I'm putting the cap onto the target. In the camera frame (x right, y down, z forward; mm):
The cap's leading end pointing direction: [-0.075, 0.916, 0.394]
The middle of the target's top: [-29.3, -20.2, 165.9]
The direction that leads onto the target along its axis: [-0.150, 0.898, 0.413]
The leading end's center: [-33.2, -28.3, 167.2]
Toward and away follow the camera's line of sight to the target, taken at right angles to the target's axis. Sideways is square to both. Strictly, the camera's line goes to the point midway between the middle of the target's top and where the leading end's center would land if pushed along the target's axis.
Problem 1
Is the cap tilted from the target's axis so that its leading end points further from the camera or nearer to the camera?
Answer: Nearer
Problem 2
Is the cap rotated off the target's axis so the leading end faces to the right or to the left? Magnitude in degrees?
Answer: 4 degrees right
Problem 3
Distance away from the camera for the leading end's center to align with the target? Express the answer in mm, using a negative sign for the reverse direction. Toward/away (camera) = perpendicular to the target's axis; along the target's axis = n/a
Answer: -5
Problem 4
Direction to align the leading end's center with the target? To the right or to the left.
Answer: Right
